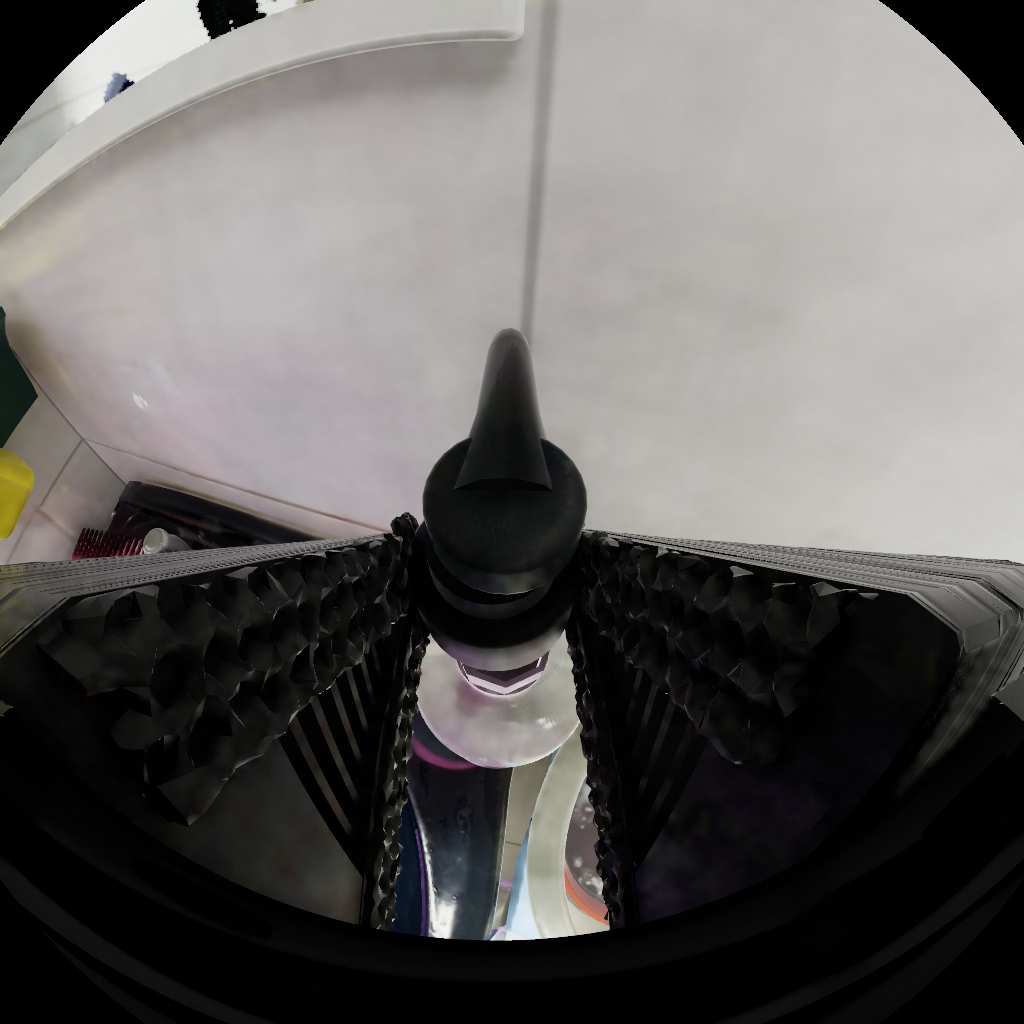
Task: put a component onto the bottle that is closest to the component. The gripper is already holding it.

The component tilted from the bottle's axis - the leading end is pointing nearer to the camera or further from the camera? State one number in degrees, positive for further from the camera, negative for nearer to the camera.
0
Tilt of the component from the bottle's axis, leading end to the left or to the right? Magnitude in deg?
1 degree right
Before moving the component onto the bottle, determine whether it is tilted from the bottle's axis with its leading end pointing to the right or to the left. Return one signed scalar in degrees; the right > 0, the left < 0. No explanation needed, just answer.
1
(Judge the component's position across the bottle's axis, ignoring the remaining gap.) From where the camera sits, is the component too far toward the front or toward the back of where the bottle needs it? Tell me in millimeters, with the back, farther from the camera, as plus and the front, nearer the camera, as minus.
+3.2 mm
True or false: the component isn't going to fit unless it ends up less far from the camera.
True
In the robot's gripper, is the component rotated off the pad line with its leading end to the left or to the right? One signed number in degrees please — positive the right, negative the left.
0
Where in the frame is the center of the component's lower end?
(495, 595)
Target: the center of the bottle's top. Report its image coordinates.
(502, 635)
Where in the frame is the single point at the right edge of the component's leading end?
(572, 598)
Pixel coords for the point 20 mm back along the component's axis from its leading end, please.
(494, 553)
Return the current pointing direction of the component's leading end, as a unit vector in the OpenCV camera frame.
[-0.02, 0.51, 0.86]
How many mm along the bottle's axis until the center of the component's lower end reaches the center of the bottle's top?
Can't tell exactly when looking along the axis: about 14 to 26 mm. A side view would help.
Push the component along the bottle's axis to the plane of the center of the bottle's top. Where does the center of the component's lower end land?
(495, 623)
